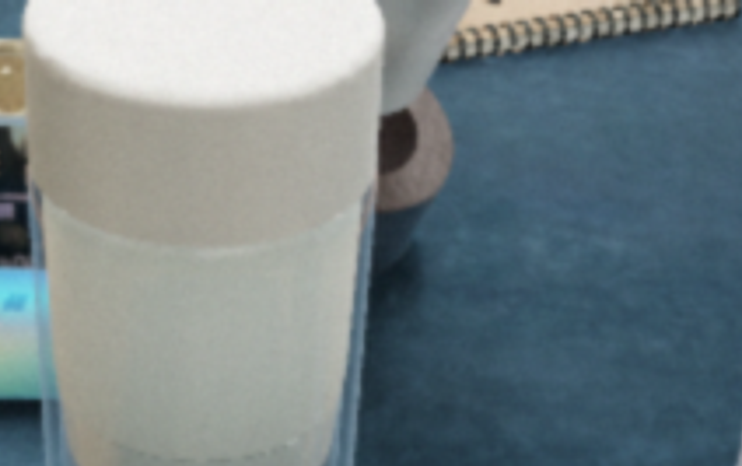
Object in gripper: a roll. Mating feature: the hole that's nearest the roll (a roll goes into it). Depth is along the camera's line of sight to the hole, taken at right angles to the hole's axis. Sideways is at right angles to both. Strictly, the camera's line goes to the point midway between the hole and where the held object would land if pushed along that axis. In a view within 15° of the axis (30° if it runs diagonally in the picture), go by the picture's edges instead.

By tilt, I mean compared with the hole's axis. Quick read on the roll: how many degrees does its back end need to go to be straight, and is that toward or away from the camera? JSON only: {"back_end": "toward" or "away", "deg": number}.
{"back_end": "away", "deg": 7.4}
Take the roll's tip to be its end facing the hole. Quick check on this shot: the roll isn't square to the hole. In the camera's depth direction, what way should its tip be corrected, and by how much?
Toward the camera, 7.4°
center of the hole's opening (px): x=353, y=123
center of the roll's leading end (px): x=363, y=60
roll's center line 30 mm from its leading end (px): x=389, y=8
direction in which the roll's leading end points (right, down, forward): [-0.23, 0.33, 0.92]
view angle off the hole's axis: 45.0°
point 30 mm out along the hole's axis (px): x=381, y=68
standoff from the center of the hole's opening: 30 mm
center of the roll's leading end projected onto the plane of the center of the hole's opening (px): x=336, y=115
